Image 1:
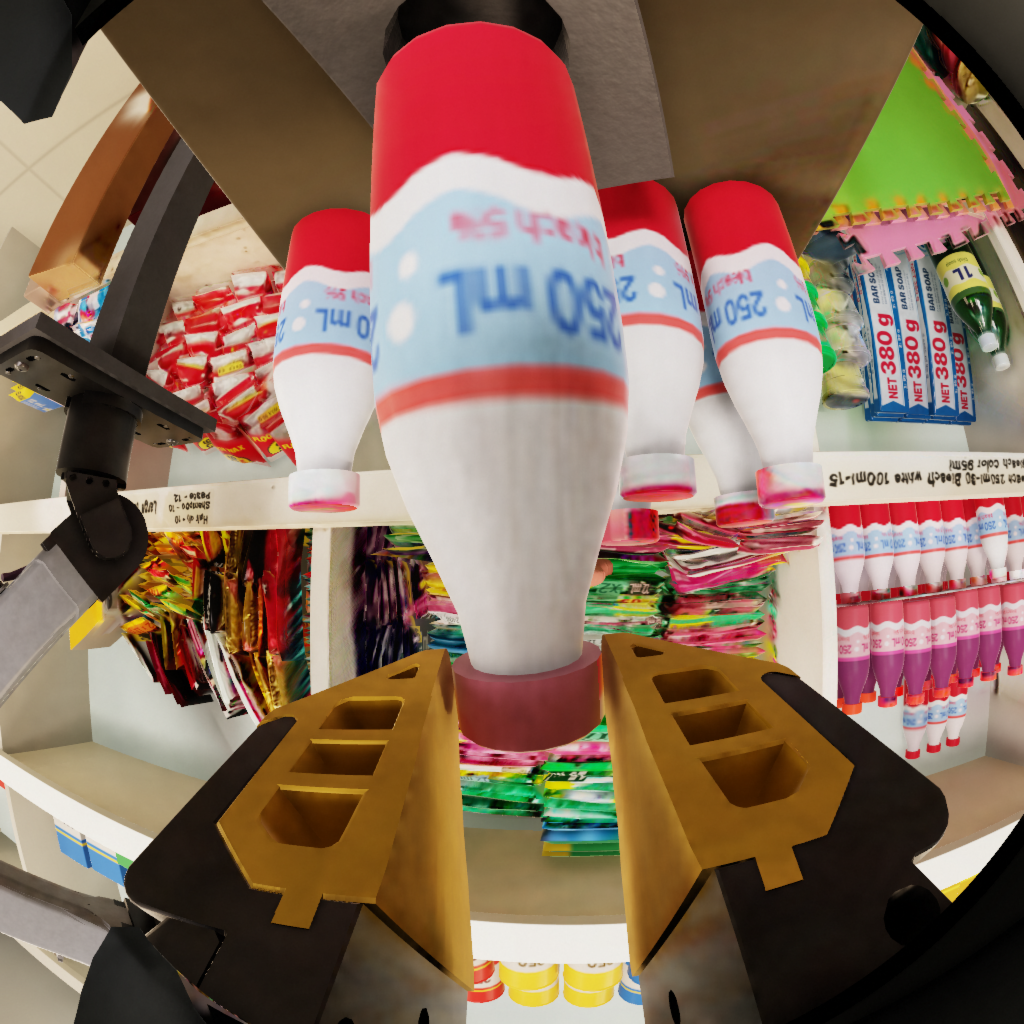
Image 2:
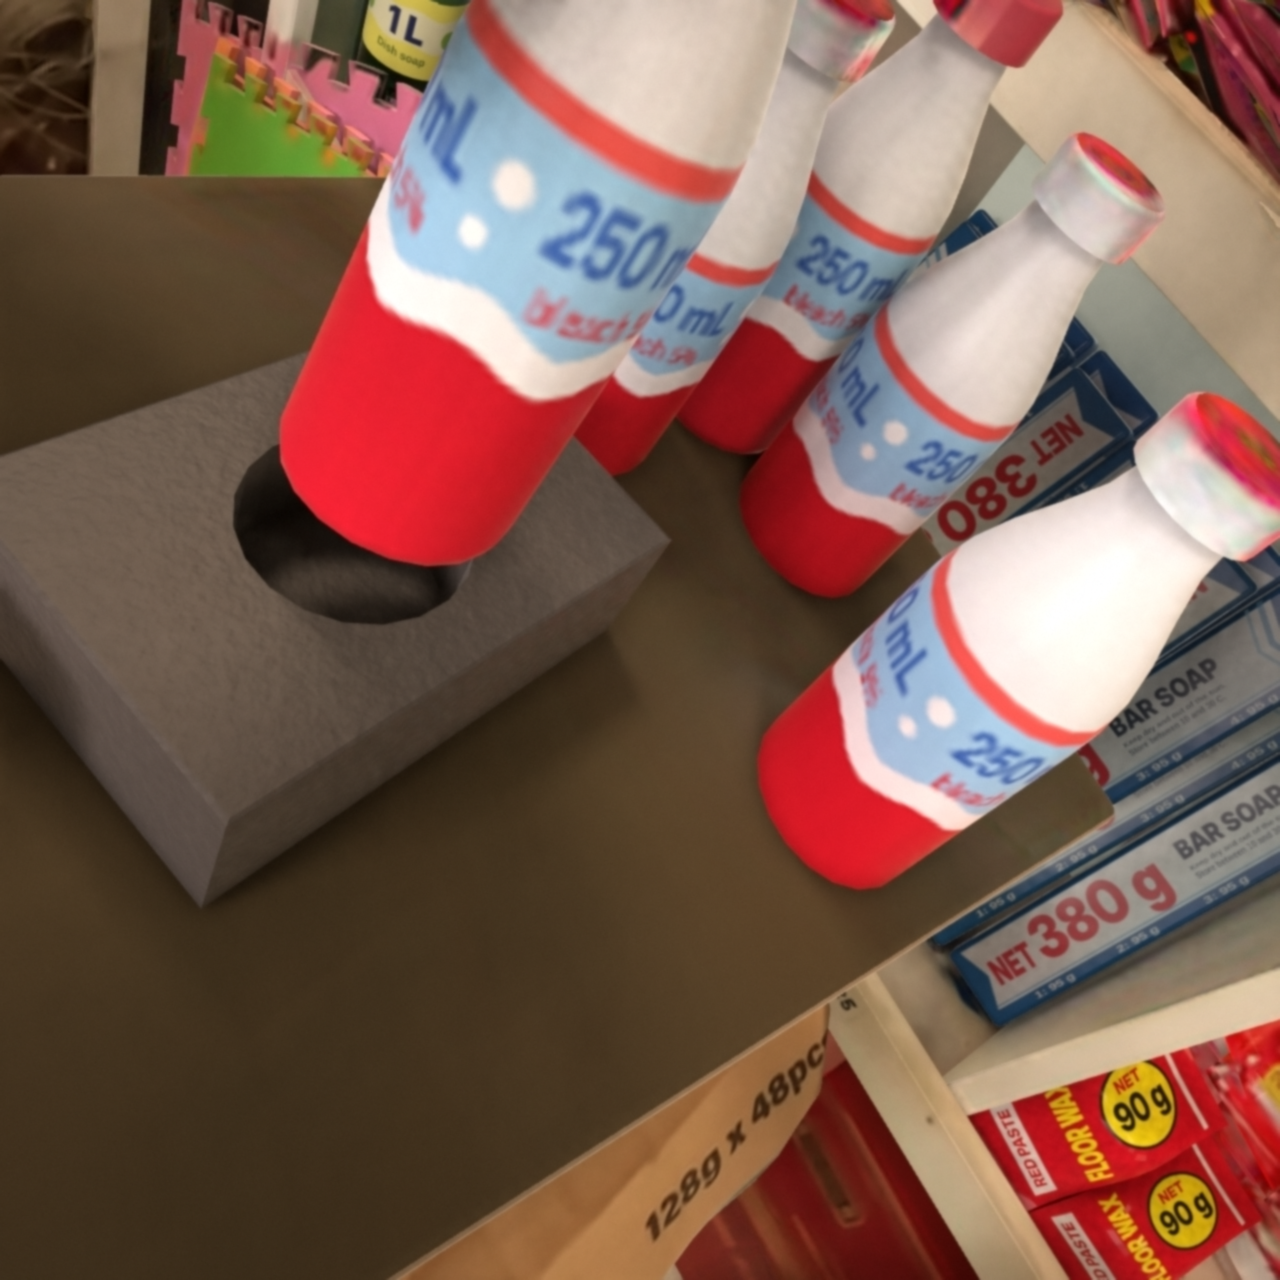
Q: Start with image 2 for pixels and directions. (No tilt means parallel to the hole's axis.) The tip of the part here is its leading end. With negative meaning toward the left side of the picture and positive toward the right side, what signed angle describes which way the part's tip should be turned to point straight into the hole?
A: +7°
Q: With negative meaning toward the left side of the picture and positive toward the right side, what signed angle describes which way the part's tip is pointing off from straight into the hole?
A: -7°
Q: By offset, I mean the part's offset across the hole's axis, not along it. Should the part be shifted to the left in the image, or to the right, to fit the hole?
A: It should be shifted to the left.
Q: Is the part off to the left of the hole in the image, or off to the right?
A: It's off to the right.
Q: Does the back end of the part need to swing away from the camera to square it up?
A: No
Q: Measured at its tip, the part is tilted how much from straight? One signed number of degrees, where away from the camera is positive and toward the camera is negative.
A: -10°
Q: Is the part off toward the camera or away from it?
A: away
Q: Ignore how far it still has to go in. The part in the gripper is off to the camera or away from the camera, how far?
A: Away from the camera, 1.8 mm.
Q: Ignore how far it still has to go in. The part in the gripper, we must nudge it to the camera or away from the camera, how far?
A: To the camera, 1.8 mm.
